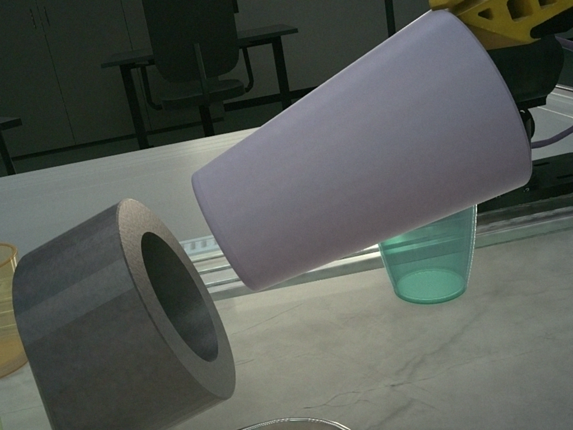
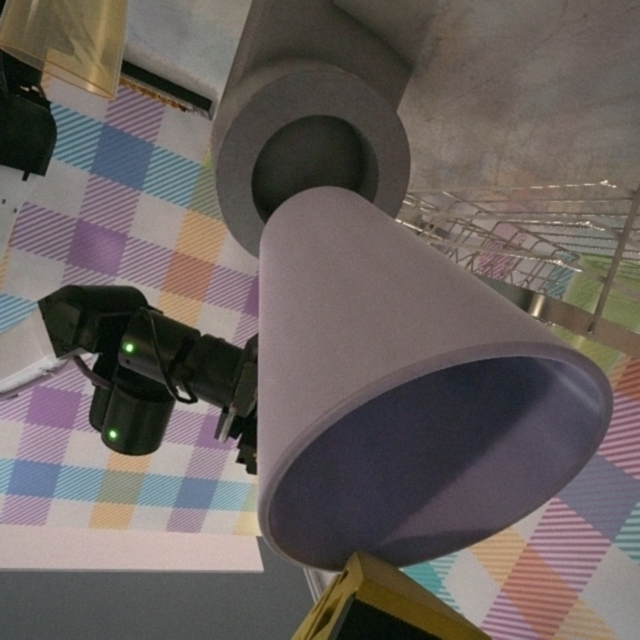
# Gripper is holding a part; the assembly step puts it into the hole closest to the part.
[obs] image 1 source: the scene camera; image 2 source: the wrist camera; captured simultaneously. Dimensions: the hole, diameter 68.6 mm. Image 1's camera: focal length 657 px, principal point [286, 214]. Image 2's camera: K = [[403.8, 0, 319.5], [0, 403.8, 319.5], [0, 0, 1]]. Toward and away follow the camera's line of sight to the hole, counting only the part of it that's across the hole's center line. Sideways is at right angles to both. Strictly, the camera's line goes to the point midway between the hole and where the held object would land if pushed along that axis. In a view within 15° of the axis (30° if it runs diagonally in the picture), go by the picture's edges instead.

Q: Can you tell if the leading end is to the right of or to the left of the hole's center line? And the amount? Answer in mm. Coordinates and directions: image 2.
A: left, 13.1 mm
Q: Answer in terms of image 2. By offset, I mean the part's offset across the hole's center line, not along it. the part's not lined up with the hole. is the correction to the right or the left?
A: to the right
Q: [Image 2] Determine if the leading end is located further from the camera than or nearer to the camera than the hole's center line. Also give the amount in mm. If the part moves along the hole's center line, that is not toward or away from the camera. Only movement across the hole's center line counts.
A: further, 13.2 mm
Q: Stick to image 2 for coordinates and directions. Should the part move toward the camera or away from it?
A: toward
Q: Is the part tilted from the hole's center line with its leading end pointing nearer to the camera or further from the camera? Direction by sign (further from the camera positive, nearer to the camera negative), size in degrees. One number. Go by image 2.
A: 2
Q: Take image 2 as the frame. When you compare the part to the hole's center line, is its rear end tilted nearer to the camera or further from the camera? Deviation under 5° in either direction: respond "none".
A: none
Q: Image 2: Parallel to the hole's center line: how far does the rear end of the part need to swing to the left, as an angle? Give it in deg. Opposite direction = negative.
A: 0
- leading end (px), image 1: [223, 233]
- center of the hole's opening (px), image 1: [181, 295]
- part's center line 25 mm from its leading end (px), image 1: [271, 207]
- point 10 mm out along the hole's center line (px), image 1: [199, 285]
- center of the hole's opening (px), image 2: [317, 186]
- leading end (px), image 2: [322, 247]
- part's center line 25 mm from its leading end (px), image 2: [334, 272]
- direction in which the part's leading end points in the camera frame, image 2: [-0.22, -0.59, 0.78]
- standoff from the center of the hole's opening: 33.4 mm
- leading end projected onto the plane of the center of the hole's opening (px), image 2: [307, 218]
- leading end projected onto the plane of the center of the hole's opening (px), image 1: [160, 268]
